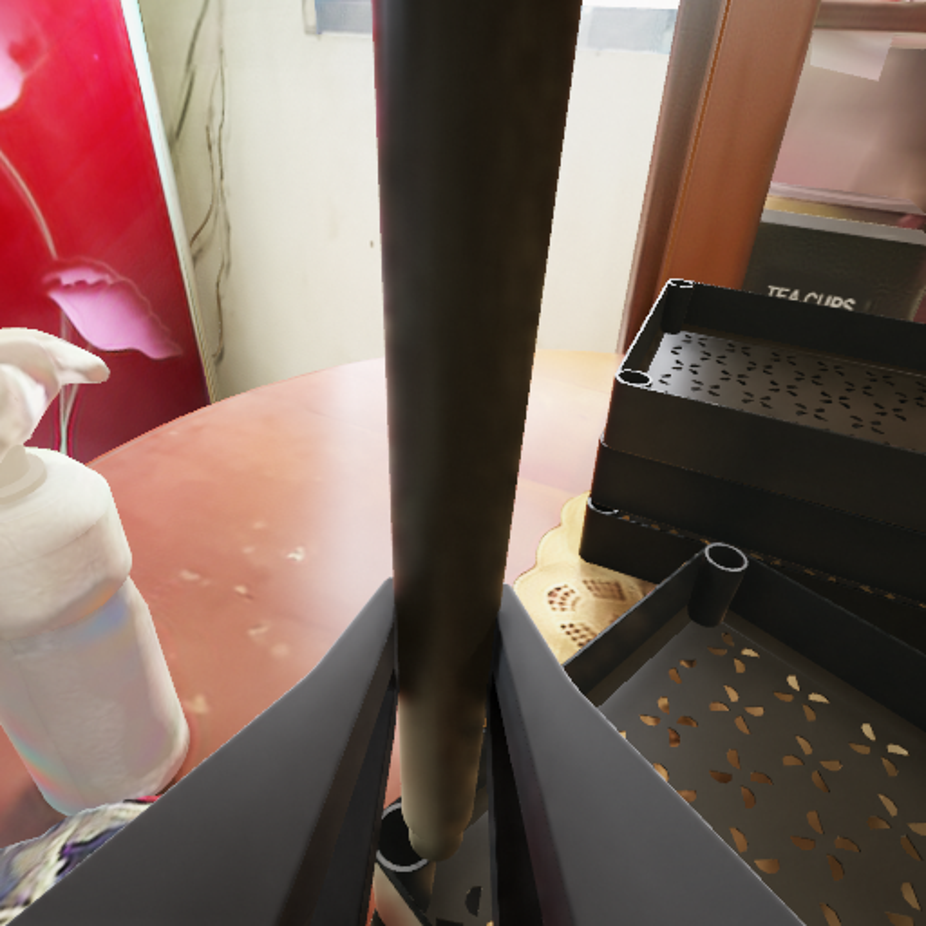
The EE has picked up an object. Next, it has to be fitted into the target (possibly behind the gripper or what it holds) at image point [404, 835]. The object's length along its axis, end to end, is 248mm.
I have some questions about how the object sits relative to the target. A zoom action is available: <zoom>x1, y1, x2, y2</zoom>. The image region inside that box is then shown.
<zoom>340, 686, 580, 926</zoom>
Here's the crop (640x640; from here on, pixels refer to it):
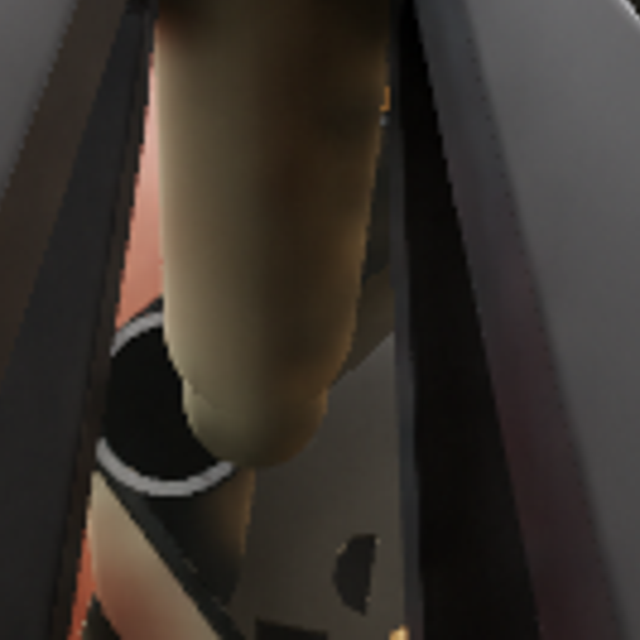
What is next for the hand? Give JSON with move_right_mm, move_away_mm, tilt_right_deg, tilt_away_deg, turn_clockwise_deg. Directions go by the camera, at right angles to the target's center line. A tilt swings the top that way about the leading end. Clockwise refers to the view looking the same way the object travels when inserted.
{"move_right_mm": -7.9, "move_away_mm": 1.8, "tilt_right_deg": 1, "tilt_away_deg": 6, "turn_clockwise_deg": 0}
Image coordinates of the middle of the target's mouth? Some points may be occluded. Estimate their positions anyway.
(172, 399)
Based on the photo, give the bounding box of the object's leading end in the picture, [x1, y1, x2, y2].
[183, 315, 326, 471]
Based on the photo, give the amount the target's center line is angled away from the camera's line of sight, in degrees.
26 deg
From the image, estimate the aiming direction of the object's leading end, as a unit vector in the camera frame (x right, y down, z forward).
[-0.05, 0.77, 0.64]
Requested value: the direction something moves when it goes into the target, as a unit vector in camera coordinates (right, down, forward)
[-0.06, 0.83, 0.55]
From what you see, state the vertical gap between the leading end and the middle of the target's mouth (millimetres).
5.7 mm
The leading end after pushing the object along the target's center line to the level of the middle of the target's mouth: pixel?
(253, 421)
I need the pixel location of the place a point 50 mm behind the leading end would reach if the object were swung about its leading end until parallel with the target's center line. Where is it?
(281, 64)
